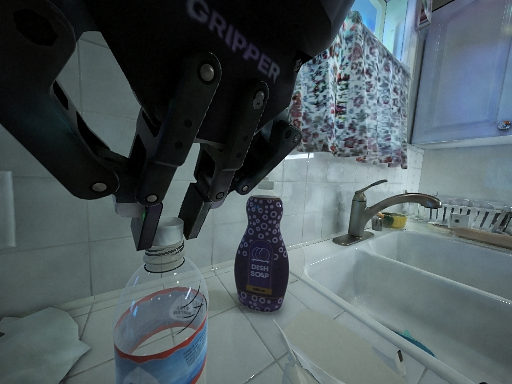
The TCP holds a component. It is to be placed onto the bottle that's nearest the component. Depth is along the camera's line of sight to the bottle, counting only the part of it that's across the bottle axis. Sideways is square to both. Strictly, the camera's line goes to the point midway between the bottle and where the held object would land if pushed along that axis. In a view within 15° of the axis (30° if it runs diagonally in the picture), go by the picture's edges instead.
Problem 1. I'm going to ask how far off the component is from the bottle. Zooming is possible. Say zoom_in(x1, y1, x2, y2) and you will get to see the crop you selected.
zoom_in(100, 180, 200, 280)
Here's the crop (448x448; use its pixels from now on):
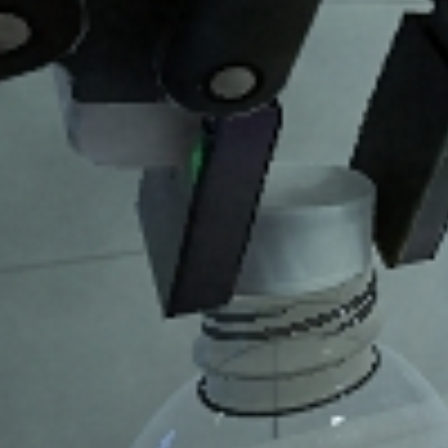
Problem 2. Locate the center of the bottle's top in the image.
[292, 270]
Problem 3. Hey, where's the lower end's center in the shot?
[282, 261]
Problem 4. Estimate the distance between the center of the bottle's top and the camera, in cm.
14.6 cm
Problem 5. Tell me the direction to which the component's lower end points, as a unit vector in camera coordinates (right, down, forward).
[-0.13, 0.98, 0.11]
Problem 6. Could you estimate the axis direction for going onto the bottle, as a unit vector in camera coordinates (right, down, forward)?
[-0.05, 0.99, 0.10]
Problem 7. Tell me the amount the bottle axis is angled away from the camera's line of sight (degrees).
70°
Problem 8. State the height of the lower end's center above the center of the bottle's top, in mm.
3.0 mm
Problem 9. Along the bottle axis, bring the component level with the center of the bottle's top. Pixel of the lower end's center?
[282, 279]
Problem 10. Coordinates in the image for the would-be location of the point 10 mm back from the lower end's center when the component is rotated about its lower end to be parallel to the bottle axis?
[282, 199]
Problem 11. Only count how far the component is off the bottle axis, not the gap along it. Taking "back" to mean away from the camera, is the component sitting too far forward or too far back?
too far forward
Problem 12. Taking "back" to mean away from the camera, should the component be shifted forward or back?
back
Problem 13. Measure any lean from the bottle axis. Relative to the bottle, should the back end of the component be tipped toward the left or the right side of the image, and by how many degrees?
Toward the left side, 4 degrees
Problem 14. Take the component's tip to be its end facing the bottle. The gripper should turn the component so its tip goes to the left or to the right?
So the tip goes to the right.
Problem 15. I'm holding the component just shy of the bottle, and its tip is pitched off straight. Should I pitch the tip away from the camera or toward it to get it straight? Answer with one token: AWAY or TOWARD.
TOWARD
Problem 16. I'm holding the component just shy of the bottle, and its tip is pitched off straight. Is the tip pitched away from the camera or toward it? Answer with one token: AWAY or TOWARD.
AWAY
